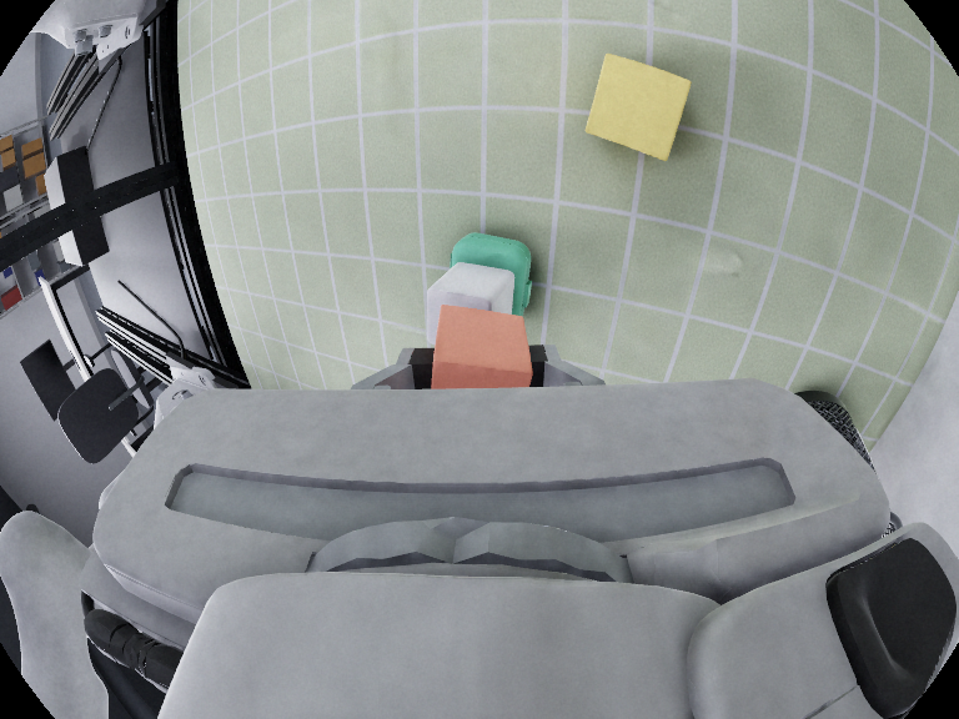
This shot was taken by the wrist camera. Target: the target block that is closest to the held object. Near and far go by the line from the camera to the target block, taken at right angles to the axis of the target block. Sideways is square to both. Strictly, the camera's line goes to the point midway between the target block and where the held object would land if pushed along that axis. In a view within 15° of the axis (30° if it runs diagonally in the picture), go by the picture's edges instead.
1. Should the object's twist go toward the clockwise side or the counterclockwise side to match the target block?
counterclockwise
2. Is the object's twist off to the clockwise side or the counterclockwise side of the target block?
clockwise
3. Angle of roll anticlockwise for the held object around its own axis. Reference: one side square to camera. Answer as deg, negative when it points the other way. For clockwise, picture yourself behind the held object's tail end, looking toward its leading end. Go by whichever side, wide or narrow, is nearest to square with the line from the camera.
-6
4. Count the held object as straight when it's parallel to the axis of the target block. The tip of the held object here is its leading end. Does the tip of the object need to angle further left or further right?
Further right
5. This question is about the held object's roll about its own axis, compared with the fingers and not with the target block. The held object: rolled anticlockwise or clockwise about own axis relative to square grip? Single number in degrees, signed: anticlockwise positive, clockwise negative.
-10
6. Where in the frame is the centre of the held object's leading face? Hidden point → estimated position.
[477, 342]
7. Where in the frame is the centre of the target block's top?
[456, 323]
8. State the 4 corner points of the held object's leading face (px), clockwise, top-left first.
[440, 304], [524, 314], [508, 375], [435, 367]
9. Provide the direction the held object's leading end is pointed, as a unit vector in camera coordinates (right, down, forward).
[0.02, -0.66, 0.75]
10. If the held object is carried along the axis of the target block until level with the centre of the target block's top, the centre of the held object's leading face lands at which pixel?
[485, 330]
